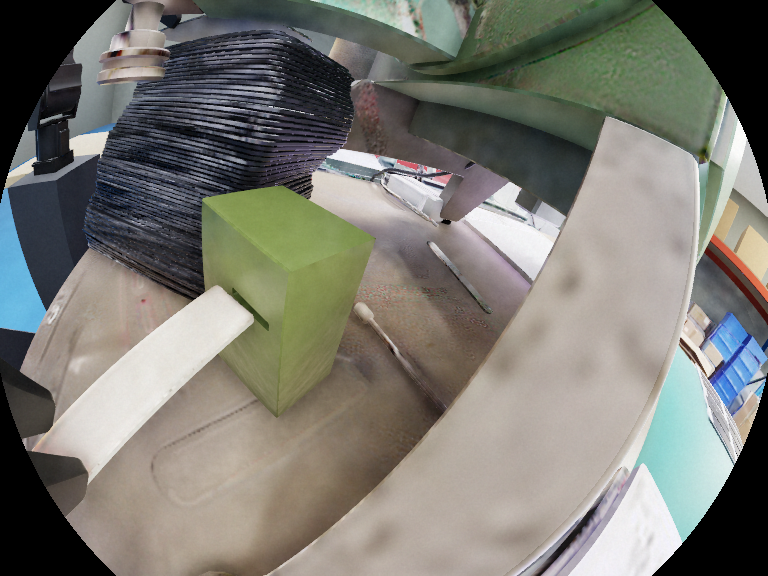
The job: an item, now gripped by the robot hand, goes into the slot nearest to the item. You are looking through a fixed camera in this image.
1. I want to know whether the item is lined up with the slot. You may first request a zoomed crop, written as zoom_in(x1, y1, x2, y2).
zoom_in(30, 210, 300, 480)
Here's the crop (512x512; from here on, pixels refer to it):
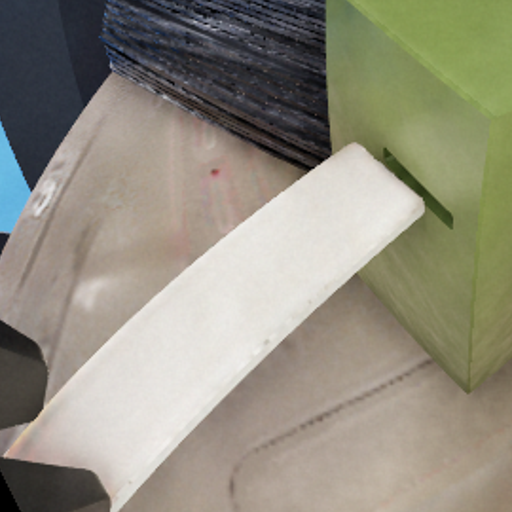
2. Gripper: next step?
Tilt the item's back end 11 deg toward the top of the picture, pivoting on its leading end. Turn it 3 deg anticlockwise, as seen from its back end. Move the item 3.5 mm toward the bottom of the picture and 3.5 mm nearer to the camera. Then guide it straight in.
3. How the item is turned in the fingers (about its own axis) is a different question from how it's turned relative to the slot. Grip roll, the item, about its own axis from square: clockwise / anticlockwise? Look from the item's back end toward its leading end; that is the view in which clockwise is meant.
Clockwise
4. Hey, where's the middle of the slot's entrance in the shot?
[415, 186]
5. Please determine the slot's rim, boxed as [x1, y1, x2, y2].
[383, 145, 453, 231]
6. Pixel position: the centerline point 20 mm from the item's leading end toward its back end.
[291, 251]
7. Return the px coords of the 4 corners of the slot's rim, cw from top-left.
[383, 145], [453, 215], [452, 231], [383, 161]
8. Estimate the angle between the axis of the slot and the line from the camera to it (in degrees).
65
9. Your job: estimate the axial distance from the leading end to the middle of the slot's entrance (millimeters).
1.7
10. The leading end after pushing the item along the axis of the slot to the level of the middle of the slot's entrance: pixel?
[398, 169]
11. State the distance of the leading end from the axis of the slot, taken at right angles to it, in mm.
4.9
